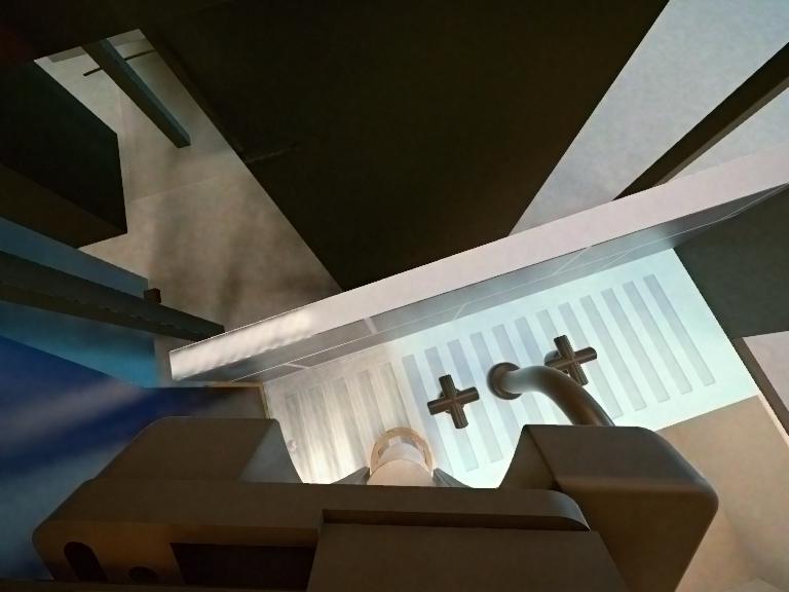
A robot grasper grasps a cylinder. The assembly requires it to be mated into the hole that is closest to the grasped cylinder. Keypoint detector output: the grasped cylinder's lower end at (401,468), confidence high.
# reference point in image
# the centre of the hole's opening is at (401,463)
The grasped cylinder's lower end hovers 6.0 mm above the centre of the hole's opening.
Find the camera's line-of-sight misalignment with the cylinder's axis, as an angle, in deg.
7 degrees

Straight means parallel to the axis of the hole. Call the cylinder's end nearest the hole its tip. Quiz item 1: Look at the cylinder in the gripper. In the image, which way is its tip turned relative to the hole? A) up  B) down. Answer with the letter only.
B

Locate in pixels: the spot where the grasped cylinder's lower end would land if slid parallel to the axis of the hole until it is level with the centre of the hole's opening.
(402,466)

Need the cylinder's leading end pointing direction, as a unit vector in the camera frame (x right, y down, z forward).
[0.02, 0.35, 0.94]

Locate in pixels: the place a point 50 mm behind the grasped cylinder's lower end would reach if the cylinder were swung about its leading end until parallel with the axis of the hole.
(400,493)

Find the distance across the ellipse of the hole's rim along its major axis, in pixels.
55 px

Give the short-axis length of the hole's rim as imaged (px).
50 px

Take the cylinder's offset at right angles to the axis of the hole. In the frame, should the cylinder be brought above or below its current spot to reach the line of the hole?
Above

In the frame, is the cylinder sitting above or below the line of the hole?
Below

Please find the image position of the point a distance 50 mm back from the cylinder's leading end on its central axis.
(401,483)
